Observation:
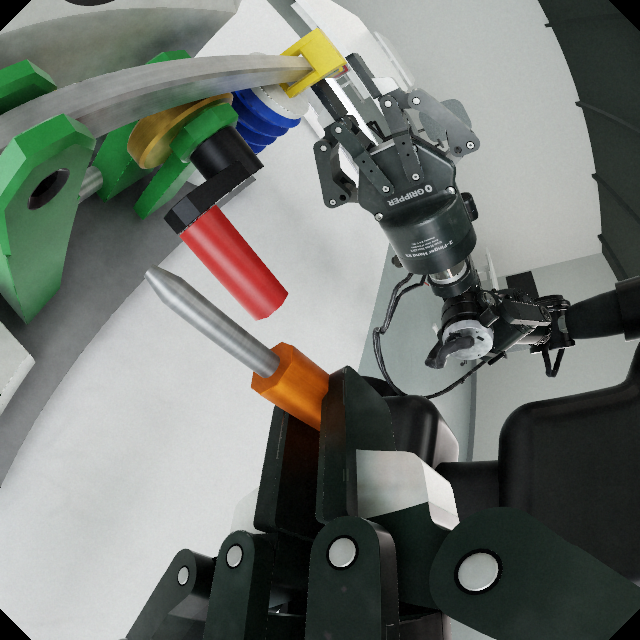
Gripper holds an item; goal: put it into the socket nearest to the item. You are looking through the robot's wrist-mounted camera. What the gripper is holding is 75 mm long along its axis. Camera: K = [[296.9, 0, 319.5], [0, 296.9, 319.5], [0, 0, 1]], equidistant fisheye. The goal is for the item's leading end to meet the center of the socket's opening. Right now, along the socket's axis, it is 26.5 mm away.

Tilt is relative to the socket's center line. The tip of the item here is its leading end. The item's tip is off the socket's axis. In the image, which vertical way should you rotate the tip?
Up
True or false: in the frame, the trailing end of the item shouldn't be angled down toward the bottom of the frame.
False
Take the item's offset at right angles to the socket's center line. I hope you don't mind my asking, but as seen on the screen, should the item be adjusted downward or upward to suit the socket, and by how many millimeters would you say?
Downward, 4.9 mm
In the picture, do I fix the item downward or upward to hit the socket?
Fix it downward in the picture.
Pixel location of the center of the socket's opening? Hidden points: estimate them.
[48, 189]
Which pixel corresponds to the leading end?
[148, 269]
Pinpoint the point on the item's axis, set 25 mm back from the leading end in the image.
[243, 346]
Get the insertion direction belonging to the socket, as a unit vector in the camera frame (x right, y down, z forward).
[-0.54, -0.68, -0.49]
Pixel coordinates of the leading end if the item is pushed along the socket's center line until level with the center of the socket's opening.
[67, 169]
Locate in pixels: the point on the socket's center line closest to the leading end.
[130, 288]
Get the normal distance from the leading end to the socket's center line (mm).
5.0
